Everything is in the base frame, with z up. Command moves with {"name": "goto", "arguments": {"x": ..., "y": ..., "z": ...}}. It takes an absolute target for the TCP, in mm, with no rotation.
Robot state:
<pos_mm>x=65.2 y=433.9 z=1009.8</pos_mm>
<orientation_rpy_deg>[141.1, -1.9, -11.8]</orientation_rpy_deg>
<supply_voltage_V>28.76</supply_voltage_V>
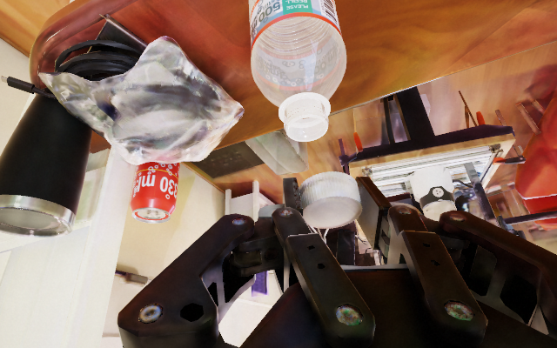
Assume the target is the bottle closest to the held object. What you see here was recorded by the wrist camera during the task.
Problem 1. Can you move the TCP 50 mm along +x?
{"name": "goto", "arguments": {"x": 115.2, "y": 433.9, "z": 1009.8}}
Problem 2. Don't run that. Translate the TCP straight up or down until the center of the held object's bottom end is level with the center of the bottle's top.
{"name": "goto", "arguments": {"x": 65.2, "y": 433.9, "z": 966.4}}
